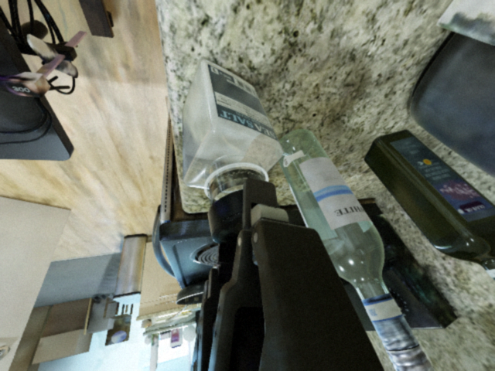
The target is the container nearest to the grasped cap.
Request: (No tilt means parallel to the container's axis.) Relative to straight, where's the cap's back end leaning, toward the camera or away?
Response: It's leaning away from the camera.
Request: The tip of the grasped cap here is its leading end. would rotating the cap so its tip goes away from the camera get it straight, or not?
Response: yes
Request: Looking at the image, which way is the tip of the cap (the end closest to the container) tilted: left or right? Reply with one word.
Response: left
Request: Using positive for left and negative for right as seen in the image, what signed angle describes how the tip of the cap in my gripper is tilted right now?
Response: 3.6°
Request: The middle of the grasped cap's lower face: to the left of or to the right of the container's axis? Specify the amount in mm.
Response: 0 mm
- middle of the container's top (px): (240, 201)
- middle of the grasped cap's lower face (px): (242, 207)
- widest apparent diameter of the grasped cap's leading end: 70 px
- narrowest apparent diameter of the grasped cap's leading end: 31 px
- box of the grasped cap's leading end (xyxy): [207, 187, 274, 223]
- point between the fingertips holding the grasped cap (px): (243, 202)
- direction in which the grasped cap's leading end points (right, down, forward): [-0.27, -0.80, 0.54]
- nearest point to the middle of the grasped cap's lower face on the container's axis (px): (242, 207)
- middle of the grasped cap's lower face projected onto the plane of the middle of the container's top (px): (241, 202)
